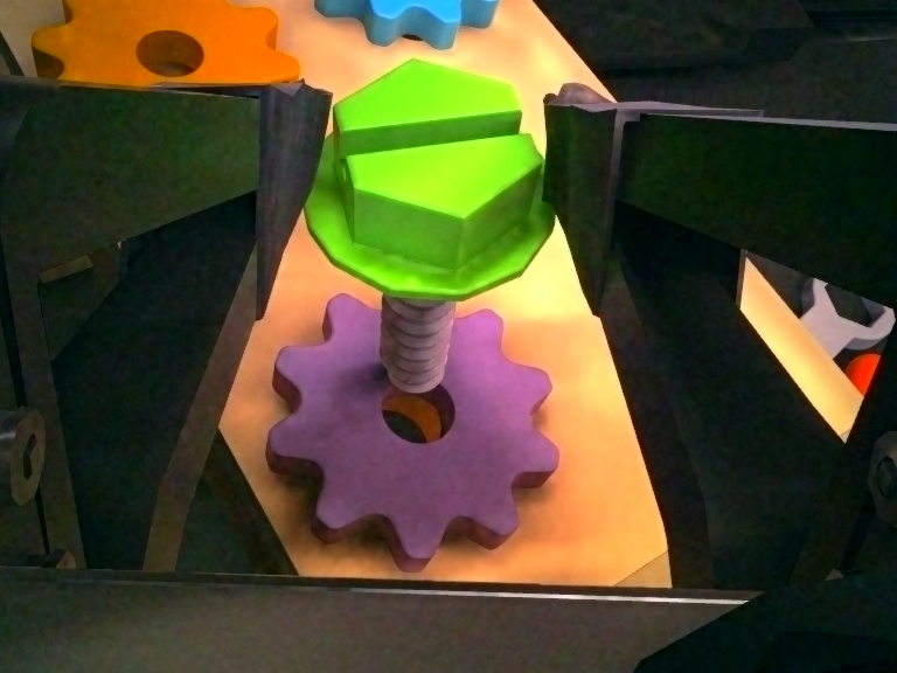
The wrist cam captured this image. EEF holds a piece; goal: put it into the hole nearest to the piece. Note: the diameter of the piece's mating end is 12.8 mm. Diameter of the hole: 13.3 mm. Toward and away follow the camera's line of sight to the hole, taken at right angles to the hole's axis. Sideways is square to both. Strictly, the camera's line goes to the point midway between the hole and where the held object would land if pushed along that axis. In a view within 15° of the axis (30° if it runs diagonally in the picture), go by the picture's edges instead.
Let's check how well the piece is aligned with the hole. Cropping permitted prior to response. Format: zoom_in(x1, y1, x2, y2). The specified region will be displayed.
zoom_in(300, 200, 580, 480)
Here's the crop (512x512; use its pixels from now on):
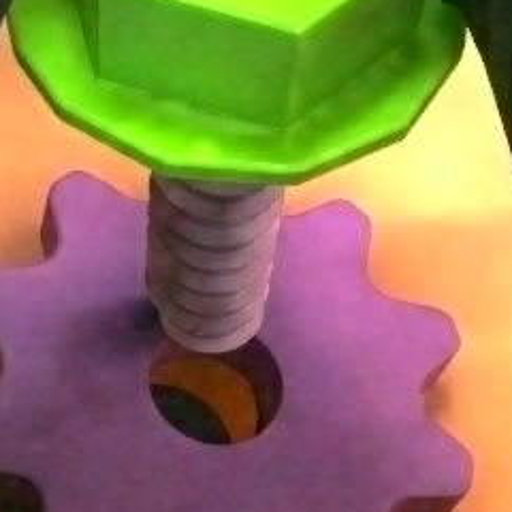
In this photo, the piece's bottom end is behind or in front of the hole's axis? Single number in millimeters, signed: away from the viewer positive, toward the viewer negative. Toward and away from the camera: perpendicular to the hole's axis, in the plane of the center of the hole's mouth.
6.2
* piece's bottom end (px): (209, 305)
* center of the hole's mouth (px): (216, 381)
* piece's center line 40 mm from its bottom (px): (238, 55)
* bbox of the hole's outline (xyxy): [149, 321, 282, 444]
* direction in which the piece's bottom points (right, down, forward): [-0.09, 0.52, 0.85]
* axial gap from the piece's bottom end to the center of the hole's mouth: 2.2 mm
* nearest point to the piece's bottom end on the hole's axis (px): (220, 371)
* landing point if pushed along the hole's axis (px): (205, 316)
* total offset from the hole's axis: 7.2 mm
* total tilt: 8 degrees
